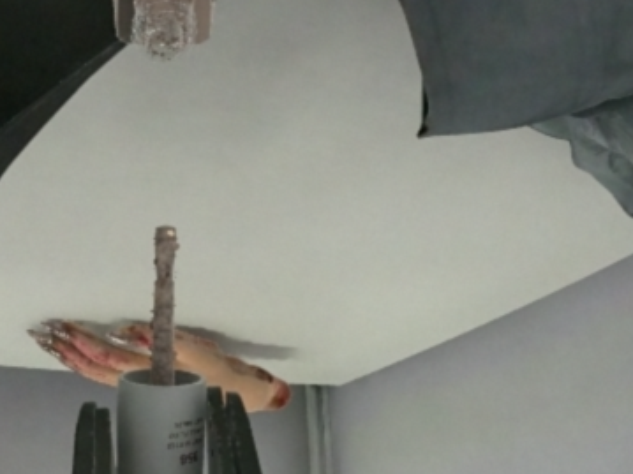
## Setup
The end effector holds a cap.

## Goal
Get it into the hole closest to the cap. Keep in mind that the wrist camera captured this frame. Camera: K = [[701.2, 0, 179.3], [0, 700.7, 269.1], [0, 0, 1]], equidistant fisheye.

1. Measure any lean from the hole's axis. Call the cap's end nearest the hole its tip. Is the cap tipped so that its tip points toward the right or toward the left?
Its tip points toward the right.
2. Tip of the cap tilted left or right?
Right
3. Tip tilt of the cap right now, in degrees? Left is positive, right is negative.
-3°
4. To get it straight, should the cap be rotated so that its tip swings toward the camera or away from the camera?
Away from the camera
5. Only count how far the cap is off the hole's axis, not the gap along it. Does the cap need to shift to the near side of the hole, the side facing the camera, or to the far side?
near
